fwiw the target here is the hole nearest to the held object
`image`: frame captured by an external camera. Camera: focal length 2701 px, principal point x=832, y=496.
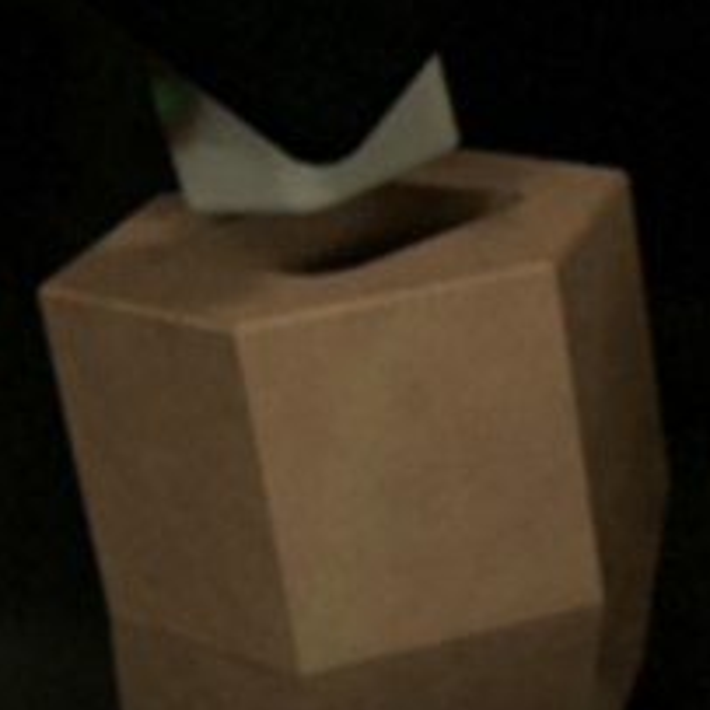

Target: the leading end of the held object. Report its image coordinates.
x=326, y=181

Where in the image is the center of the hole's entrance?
x=341, y=225

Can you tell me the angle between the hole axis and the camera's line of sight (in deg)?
75°

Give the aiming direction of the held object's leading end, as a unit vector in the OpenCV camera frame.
[0.19, 0.91, 0.38]

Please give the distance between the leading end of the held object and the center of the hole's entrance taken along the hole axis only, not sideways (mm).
3.2 mm

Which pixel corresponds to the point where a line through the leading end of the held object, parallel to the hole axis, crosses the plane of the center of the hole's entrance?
x=333, y=220

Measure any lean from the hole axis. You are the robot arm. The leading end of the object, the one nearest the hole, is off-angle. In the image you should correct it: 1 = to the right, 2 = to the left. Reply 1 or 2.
2

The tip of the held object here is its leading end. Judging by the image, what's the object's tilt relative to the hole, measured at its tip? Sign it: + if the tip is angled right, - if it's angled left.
5°

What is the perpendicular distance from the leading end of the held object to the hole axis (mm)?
2.0 mm
